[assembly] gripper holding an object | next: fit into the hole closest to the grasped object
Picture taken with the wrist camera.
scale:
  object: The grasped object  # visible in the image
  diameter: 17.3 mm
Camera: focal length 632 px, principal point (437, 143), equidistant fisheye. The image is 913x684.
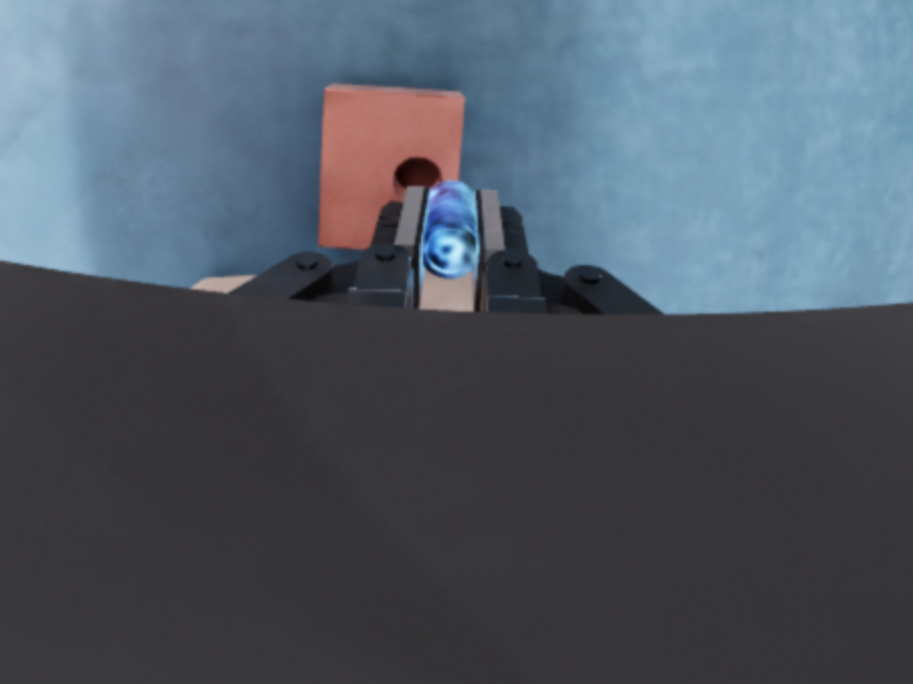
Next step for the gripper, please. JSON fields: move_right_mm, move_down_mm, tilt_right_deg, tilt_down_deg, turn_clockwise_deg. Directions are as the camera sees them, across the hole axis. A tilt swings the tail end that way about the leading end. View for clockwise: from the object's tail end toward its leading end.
{"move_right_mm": -11.0, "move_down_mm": -2.4, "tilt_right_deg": 4, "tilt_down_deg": -5, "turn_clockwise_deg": 0}
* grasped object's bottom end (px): (451, 204)
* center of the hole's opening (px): (417, 181)
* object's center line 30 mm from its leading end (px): (450, 240)
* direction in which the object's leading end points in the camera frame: [0.04, -0.25, 0.97]
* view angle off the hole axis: 13°
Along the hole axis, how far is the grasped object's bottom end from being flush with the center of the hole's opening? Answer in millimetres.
Unclear from nearly end-on: probably 19 to 43 mm. A side view would help.
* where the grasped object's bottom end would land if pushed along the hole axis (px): (447, 187)
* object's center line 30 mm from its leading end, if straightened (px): (458, 231)
